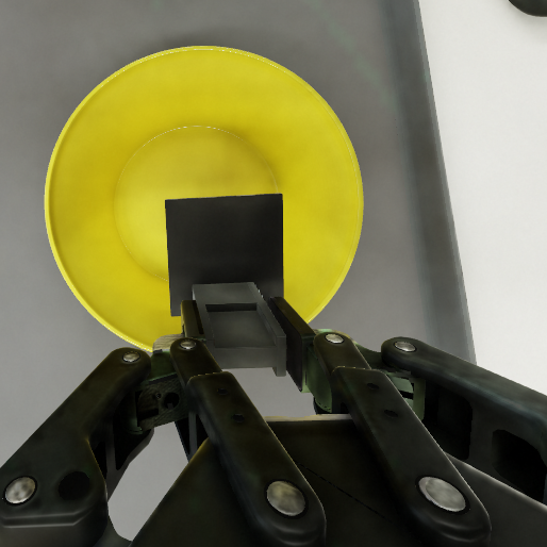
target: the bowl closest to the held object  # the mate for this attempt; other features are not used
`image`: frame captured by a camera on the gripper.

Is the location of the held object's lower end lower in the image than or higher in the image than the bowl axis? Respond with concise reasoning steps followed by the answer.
Lower end at [223, 253], bowl at [194, 199]
Gap along the axis ≈ 11.8 mm
Pushed straight in, it lands at [221, 252]
Its miss has a component of 52.3 px down in the image
Scale that way ≈ 1.8 px/mm
Offset = 52.3 / 1.8 = 29.1 mm
=> lower
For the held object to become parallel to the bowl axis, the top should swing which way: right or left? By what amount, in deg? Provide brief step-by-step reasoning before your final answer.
Lower end at [223, 253]
50 mm back along its center line: [246, 298]
If it were straight, that would be at [233, 262]
The difference has a component of 13.7 px right
At about 2.69 px/mm, that's 13.7 / 2.69 = 5.1 mm
Its top leans asin(5.1 / 50) = 6° that way, so its lower end points left
=> left, 6°
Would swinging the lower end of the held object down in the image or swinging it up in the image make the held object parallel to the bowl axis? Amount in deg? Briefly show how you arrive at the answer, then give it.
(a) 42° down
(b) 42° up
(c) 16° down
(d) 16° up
Lower end at [223, 253]
50 mm back along its center line: [246, 298]
If it were straight, that would be at [233, 262]
The difference has a component of 36.5 px down in the image
At about 2.64 px/mm, that's 36.5 / 2.64 = 13.8 mm
Its top leans asin(13.8 / 50) = 16° that way, so its lower end points up in the image
=> c
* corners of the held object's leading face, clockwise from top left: [164, 199], [281, 192], [279, 304], [170, 309]
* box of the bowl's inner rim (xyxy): [49, 50, 356, 356]
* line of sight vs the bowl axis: 4°
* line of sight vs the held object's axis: 22°
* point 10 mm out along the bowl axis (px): [194, 198]
